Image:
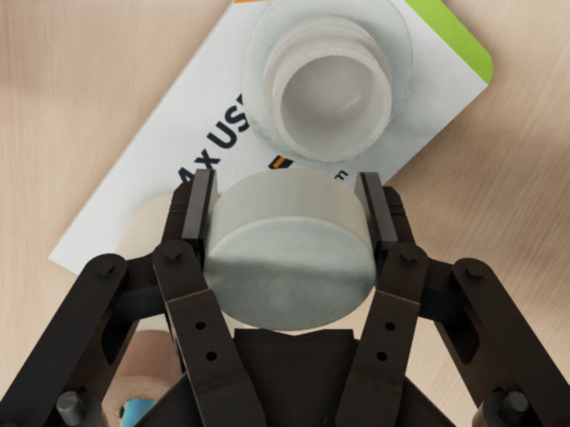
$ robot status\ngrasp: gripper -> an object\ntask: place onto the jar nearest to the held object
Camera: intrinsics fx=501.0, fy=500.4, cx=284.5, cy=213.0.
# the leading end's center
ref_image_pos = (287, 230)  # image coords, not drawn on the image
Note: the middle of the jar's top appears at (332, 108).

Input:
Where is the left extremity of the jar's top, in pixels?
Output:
(272, 116)

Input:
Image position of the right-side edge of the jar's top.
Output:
(392, 98)

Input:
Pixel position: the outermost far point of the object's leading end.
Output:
(298, 280)

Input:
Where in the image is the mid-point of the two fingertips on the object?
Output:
(286, 194)

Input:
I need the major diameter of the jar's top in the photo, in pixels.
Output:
121 px

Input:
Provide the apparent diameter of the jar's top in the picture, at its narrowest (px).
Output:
113 px

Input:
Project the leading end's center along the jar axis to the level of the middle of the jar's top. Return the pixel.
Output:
(285, 182)

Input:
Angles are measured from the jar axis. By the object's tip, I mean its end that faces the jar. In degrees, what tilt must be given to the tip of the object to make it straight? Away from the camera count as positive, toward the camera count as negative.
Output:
+10°

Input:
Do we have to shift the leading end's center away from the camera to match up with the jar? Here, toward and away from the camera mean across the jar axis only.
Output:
No

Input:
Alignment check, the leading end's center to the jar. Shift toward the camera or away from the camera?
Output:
Toward

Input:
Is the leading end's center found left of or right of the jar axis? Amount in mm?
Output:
Left, 21.5 mm

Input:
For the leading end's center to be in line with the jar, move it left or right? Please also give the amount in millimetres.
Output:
Right, 21.5 mm
